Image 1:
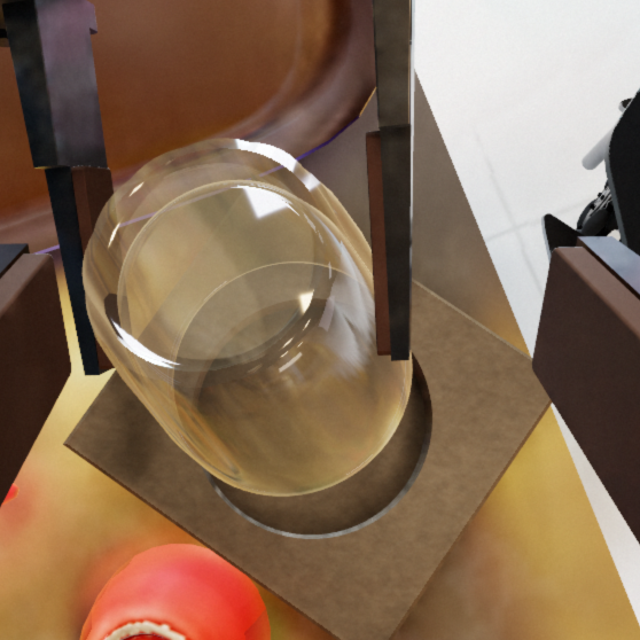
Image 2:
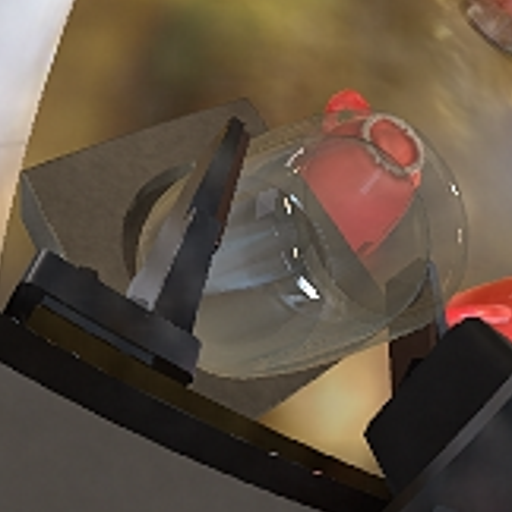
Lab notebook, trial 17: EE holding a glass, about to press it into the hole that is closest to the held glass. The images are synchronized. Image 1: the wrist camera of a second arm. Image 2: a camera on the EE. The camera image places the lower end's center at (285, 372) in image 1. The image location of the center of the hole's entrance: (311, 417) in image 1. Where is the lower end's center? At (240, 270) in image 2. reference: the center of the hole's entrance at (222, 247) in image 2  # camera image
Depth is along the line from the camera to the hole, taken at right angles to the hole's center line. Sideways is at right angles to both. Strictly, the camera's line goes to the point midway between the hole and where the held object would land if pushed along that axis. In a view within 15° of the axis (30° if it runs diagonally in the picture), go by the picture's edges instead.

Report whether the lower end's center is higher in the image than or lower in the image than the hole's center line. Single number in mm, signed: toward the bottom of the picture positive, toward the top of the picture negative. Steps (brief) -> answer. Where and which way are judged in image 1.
Lower end at (285, 372), hole at (311, 417)
Gap along the axis ≈ 12.6 mm
Pushed straight in, it lands at (286, 377)
Its miss has a component of 39.7 px toward the top of the picture
Scale that way ≈ 3.18 px/mm
Offset = 39.7 / 3.18 = 12.5 mm
=> -12.5

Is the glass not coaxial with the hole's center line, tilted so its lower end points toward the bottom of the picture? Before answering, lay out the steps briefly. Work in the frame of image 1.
Lower end at (285, 372)
50 mm back along its center line: (243, 311)
If it were straight, that would be at (283, 346)
The difference has a component of 36.6 px toward the top of the picture
At about 4.26 px/mm, that's 36.6 / 4.26 = 8.6 mm
Its top leans asin(8.6 / 50) = 10° that way, so its lower end points toward the bottom of the picture
=> yes

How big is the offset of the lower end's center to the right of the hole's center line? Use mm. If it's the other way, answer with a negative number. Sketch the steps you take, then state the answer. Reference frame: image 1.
Lower end at (285, 372), hole at (311, 417)
Gap along the axis ≈ 12.6 mm
Pushed straight in, it lands at (286, 377)
Its miss has a component of 24.8 px to the left
Scale that way ≈ 3.2 px/mm
Offset = 24.8 / 3.2 = 7.8 mm
=> -7.8
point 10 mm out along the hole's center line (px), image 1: (311, 415)
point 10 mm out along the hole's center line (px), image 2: (230, 235)
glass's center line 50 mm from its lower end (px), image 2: (320, 240)
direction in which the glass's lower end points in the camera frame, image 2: [-0.54, 0.21, 0.82]
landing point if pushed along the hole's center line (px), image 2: (229, 283)

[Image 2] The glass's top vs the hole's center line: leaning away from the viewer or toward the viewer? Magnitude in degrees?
toward, 8 degrees
